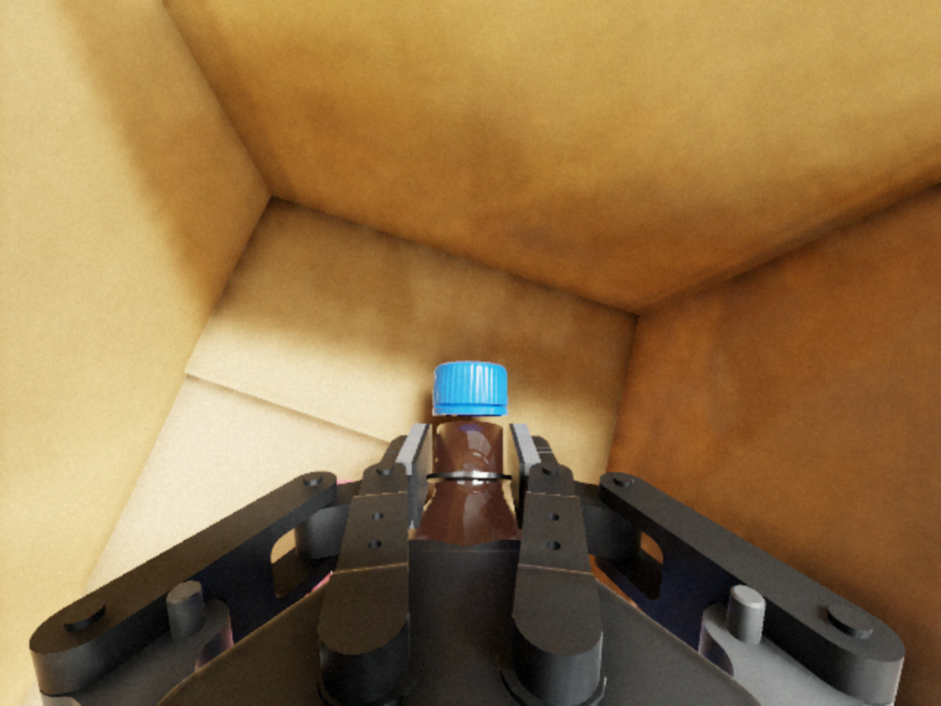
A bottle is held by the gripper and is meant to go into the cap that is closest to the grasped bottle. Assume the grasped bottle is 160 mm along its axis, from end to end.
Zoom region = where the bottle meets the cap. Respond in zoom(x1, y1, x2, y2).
zoom(410, 360, 600, 550)
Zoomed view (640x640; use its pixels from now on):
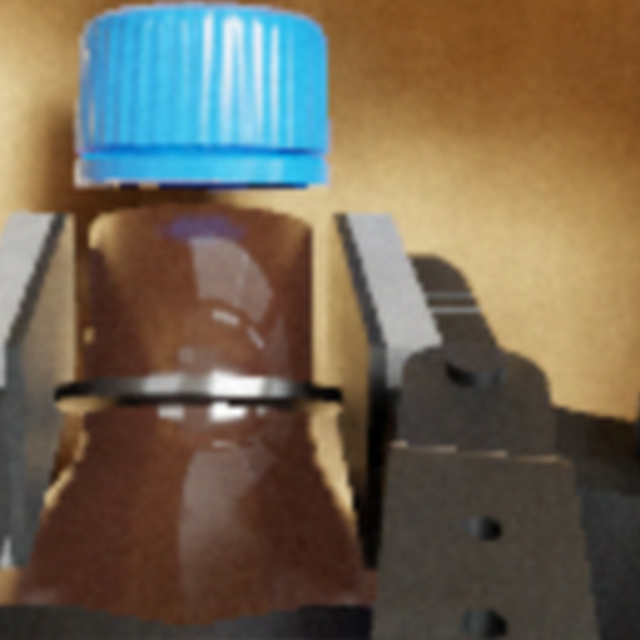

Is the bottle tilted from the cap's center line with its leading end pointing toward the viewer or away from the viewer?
Away

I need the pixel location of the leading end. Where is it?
(201, 229)

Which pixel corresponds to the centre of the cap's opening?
(201, 185)

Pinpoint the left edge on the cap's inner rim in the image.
(91, 183)

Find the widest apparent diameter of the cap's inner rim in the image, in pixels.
219 px

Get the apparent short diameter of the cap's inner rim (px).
7 px

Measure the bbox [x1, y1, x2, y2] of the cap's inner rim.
[92, 180, 312, 188]

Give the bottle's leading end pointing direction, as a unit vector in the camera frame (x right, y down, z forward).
[0.01, -0.92, 0.40]

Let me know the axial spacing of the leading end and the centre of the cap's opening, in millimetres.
5.2 mm

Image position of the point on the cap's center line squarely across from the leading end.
(200, 229)

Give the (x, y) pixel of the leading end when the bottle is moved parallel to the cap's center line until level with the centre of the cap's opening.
(202, 184)
